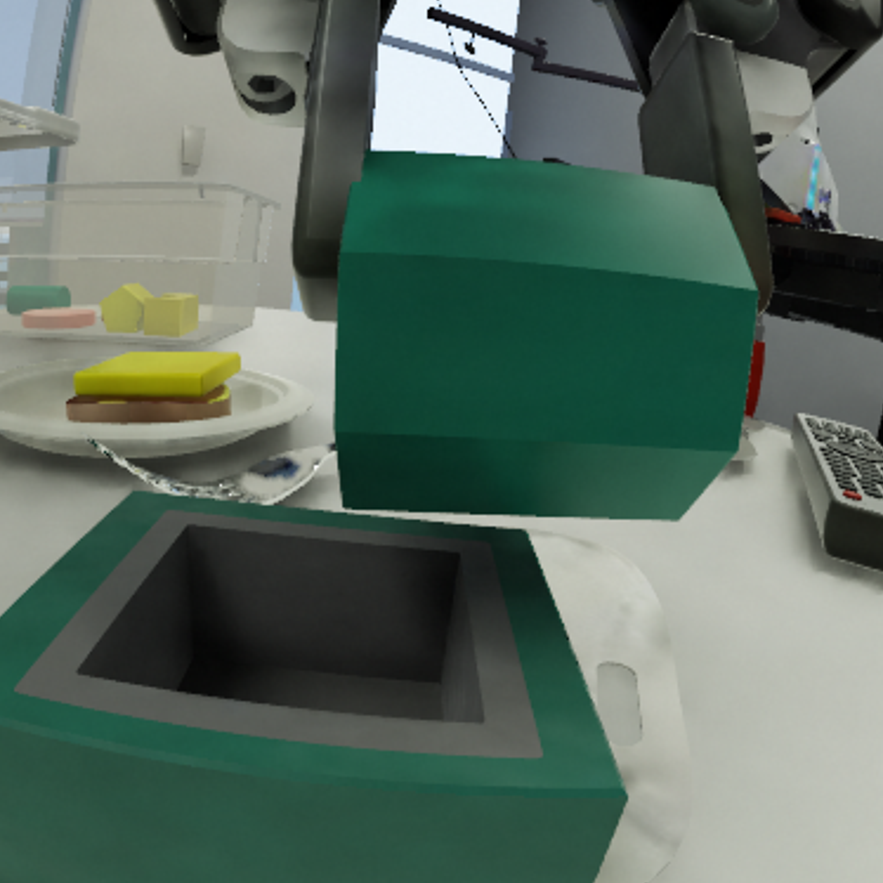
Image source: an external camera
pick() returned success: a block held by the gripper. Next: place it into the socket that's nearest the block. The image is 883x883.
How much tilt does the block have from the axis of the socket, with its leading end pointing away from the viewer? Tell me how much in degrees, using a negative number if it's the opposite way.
-1
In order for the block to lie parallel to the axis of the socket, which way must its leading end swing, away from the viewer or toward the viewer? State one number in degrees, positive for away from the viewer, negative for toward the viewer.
1
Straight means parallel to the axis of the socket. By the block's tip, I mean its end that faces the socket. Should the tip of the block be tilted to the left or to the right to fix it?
The tip should be tilted to the left.
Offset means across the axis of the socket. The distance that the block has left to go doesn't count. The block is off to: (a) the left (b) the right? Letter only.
b
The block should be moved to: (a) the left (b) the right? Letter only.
a
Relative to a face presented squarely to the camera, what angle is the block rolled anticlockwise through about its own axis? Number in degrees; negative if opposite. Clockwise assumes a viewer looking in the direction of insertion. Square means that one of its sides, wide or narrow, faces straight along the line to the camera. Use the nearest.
10
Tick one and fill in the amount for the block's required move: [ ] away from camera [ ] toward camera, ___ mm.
Toward camera, 9 mm
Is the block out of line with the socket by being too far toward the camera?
No
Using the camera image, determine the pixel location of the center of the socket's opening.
[300, 604]
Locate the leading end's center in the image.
[508, 494]
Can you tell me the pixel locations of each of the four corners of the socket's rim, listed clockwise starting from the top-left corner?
[187, 524], [459, 552], [485, 723], [74, 673]
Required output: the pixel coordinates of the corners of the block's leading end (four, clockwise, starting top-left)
[352, 466], [635, 478], [685, 525], [340, 513]
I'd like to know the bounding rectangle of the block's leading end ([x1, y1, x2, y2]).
[340, 466, 685, 525]
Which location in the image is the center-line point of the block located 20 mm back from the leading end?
[522, 332]
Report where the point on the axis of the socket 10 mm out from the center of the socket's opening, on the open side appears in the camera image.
[303, 527]
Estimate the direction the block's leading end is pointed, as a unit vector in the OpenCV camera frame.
[-0.06, 0.96, 0.29]
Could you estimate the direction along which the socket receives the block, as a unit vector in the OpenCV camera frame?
[-0.11, 0.94, 0.31]
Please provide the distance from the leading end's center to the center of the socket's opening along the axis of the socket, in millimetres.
14 mm
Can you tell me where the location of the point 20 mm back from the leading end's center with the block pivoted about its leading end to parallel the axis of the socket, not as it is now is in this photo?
[532, 334]
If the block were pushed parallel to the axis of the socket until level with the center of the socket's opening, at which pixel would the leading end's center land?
[493, 590]
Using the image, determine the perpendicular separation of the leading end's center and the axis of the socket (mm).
25 mm
